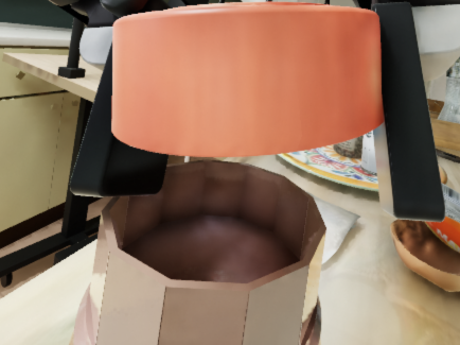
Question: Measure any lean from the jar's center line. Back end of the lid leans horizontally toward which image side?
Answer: Left
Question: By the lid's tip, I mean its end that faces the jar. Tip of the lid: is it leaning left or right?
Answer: Right.
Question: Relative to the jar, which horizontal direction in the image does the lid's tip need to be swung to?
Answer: Left
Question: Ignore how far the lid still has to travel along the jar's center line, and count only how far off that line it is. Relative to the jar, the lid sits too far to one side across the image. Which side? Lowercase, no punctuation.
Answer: right
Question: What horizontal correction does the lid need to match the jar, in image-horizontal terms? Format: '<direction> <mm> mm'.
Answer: left 4.5 mm
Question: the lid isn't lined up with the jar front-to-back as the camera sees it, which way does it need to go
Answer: back, away from the camera
